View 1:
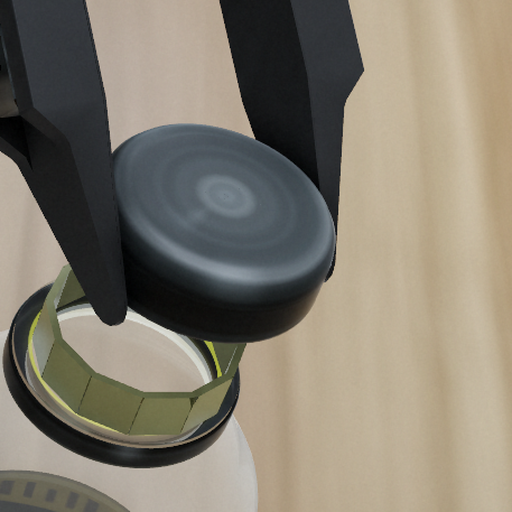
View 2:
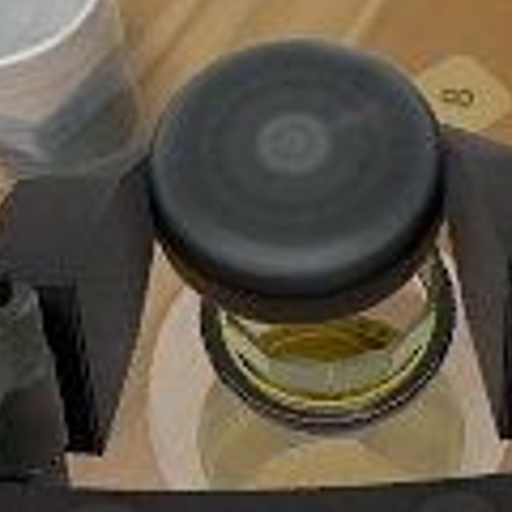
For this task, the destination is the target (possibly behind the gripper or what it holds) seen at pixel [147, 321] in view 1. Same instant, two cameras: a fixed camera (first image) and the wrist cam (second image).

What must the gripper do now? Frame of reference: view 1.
Shift the grasped cap 0.41 cm left and 0.12 cm to the near side. Then slide it straight on.
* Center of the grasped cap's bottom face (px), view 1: (201, 253)
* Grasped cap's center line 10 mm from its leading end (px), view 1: (219, 210)
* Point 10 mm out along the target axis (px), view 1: (163, 281)
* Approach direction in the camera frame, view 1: [-0.36, 0.72, 0.59]
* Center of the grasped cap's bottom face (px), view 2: (298, 196)
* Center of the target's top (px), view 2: (327, 265)
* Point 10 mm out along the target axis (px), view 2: (326, 234)
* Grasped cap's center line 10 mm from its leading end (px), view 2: (294, 157)
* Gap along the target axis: 1.77 cm
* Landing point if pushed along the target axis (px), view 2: (302, 255)
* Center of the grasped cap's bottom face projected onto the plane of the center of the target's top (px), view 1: (171, 325)
